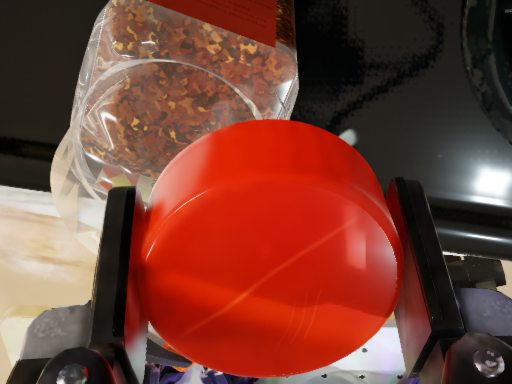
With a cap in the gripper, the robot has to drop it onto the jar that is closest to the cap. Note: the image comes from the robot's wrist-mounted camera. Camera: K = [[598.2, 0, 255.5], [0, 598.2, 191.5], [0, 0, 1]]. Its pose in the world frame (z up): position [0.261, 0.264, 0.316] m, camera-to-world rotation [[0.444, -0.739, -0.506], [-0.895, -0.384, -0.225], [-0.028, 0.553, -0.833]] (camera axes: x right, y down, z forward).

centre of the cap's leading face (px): (265, 227)
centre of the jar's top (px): (156, 197)
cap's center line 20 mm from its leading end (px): (273, 283)
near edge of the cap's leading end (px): (288, 119)
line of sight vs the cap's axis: 36°
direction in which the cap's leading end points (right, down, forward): [-0.06, -0.54, 0.84]
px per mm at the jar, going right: 4.2
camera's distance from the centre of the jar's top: 14.4 cm
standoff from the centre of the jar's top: 0.45 cm
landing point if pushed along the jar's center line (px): (266, 215)
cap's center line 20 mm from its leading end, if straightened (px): (264, 285)
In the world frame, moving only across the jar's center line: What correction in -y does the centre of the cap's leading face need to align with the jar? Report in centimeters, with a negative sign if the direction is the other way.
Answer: -2.55
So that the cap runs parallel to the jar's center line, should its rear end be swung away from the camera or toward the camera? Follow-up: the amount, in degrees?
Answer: away, 2°
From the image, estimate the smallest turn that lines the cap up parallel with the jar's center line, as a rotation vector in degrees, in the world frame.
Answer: [-4, -3, 0]
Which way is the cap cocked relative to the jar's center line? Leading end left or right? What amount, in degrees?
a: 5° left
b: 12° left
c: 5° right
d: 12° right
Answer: a
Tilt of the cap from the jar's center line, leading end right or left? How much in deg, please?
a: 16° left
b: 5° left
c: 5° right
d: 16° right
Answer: b
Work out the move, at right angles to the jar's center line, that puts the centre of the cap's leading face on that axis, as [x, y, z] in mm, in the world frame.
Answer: [-7.4, 25.5, 0.0]
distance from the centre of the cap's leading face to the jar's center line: 2.65 cm
